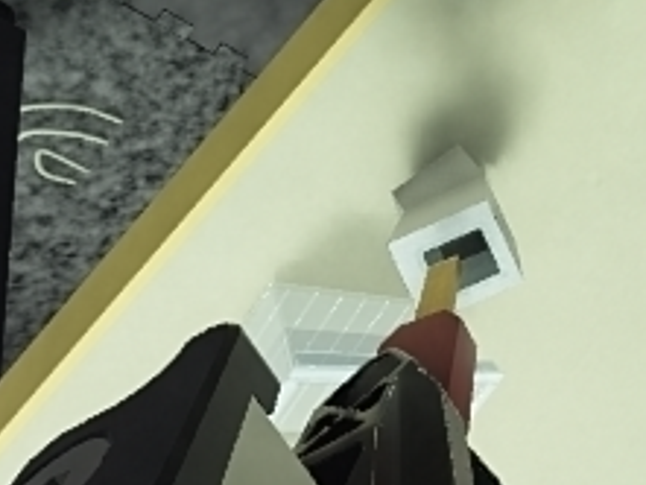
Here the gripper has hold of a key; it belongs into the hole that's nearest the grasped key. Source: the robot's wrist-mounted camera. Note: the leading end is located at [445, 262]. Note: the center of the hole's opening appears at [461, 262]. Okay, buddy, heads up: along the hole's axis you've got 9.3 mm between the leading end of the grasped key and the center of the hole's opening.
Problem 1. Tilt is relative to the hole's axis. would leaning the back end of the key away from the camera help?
no

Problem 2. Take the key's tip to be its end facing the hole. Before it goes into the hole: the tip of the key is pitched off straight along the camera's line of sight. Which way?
Toward the lens

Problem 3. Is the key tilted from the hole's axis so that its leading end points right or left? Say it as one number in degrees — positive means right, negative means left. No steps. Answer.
2

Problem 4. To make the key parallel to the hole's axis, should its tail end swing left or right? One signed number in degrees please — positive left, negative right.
-2

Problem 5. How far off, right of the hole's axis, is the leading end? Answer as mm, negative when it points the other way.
-4.2
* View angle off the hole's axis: 17°
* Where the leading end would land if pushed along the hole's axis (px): [447, 252]
